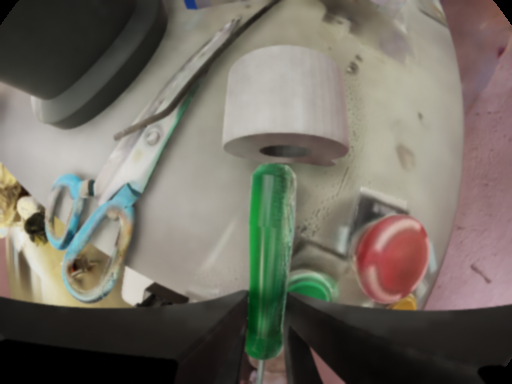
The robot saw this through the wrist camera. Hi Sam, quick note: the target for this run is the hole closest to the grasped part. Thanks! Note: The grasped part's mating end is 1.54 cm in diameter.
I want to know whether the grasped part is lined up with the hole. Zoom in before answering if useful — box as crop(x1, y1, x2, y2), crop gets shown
crop(180, 80, 390, 290)
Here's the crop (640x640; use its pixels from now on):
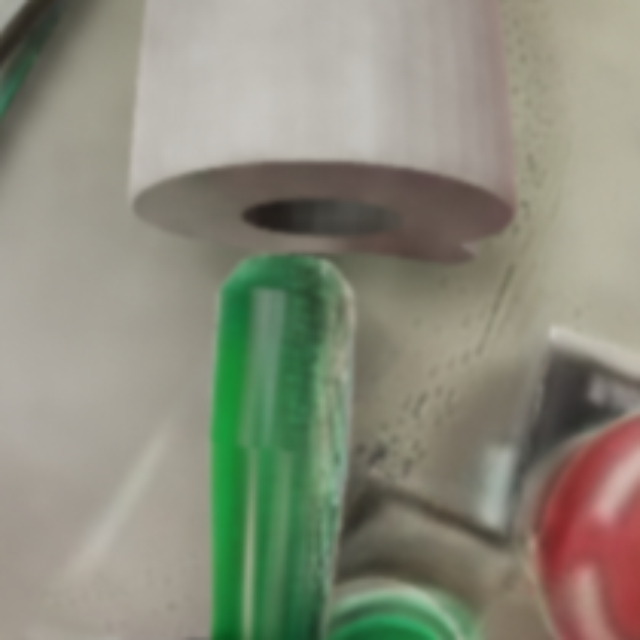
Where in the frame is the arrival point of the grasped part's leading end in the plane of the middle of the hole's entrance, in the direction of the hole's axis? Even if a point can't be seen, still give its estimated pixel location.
[288, 216]
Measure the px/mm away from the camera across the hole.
2.0
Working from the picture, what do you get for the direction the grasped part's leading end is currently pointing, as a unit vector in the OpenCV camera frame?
[0.05, -1.00, 0.03]
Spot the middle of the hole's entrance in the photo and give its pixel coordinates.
[322, 219]
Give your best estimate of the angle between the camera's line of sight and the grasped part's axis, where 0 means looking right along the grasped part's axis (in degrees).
80
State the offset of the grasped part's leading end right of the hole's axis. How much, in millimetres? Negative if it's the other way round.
-4
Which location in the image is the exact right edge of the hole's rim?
[403, 223]
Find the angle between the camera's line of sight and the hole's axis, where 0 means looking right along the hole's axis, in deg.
77
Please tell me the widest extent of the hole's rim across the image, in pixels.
162
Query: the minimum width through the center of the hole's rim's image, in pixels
37
